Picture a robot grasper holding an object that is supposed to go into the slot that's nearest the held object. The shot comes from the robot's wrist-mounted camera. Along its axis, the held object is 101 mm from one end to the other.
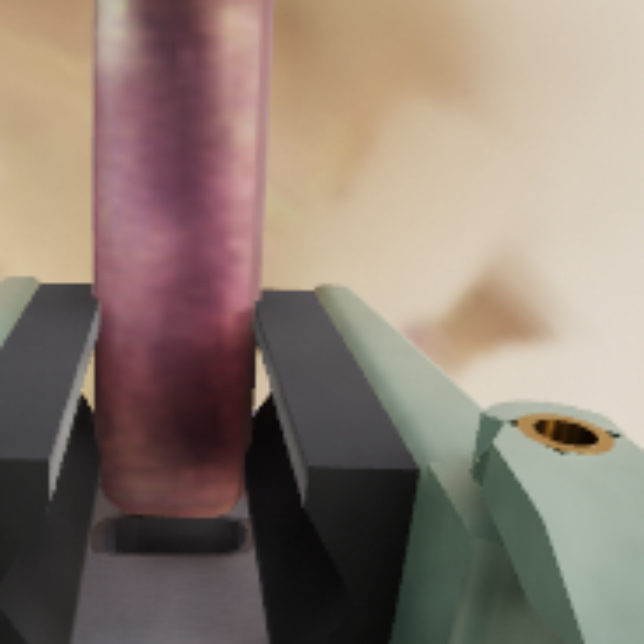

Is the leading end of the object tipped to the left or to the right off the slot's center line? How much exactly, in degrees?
0 degrees

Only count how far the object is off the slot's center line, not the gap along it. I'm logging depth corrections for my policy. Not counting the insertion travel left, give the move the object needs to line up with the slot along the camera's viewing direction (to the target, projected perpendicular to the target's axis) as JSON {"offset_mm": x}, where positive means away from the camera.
{"offset_mm": 5}

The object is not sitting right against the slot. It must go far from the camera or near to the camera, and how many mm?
Far from the camera, by 5 mm.

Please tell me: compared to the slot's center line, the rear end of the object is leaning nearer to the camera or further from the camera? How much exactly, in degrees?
0 degrees
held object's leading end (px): [176, 510]
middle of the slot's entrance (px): [174, 535]
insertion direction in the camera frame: [0.00, 0.89, 0.46]
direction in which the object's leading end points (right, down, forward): [-0.01, 0.89, 0.46]
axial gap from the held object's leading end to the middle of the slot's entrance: 6 mm
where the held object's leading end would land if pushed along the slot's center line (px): [176, 554]
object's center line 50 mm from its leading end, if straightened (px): [179, 87]
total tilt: 1 degree
